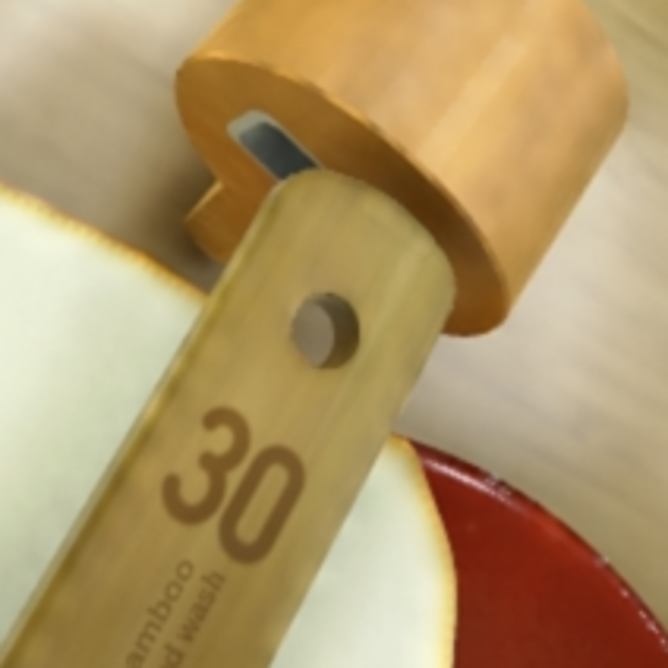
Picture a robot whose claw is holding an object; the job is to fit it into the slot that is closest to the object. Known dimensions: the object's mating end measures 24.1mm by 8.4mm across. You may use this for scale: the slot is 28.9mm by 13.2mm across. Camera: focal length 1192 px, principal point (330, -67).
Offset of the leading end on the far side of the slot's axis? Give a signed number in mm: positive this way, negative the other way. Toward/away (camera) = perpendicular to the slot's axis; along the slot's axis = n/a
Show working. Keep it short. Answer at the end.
Leading end at (385, 203), slot at (329, 202)
Gap along the axis ≈ 2.5 mm
Pushed straight in, it lands at (396, 187)
Its miss has a component of 54.0 px closer to the camera
Scale that way ≈ 3.04 px/mm
Offset = 54.0 / 3.04 = 17.8 mm
Final answer: -17.8

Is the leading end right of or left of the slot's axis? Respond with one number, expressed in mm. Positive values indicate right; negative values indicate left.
+5.5

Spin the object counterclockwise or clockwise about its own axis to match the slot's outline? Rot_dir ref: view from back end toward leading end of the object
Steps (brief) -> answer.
Across its leading end, its midline runs from (332, 164) to (437, 241)
Matched to the slot, that would run from (334, 163) to (435, 241)
So it's rolled about 4° counterclockwise
Final answer: clockwise

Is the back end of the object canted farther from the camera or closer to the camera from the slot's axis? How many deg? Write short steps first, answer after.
If it were straight, the object would be seen about 68° from end-on
It's seen about 71° from end-on
Its back end leans 71 - 68 = 3° farther from the camera, so its leading end points closer to the camera
Final answer: farther, 3°
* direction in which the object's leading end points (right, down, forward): [0.50, -0.72, 0.48]
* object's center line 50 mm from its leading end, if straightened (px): (97, 596)
